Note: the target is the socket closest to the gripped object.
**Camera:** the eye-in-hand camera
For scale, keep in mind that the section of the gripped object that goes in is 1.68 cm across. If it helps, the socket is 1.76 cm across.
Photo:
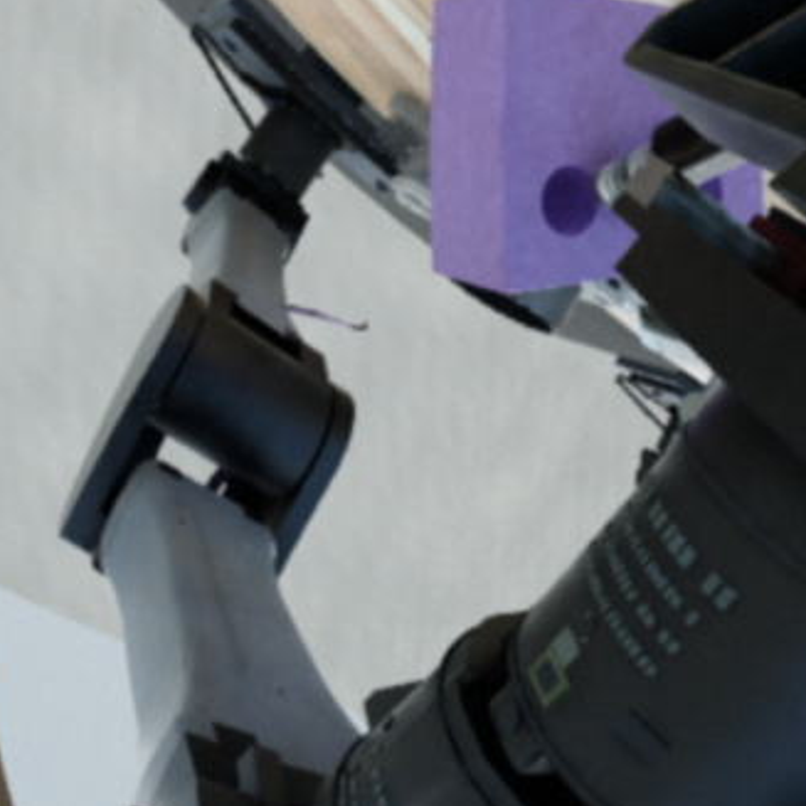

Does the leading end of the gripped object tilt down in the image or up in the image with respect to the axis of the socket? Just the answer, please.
Down
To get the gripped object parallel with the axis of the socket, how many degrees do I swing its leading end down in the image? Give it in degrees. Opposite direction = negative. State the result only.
-22.4
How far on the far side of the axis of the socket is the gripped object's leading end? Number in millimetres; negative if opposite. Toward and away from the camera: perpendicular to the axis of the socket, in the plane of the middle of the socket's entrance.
9.8
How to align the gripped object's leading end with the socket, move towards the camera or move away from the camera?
Towards
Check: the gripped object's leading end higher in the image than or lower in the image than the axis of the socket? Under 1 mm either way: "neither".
Higher
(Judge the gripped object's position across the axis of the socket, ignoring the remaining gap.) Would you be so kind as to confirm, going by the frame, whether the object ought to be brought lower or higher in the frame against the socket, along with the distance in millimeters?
Lower, 3.7 mm
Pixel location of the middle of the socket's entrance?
(570, 201)
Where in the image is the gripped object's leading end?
(608, 189)
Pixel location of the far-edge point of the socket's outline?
(598, 203)
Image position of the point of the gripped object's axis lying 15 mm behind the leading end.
(650, 168)
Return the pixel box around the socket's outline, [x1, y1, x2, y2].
[541, 165, 598, 236]
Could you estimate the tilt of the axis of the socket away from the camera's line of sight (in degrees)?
37.6
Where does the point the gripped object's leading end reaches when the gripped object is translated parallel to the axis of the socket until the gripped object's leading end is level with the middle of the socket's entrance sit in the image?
(601, 188)
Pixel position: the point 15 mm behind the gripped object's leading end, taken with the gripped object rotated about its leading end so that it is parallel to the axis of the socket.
(649, 191)
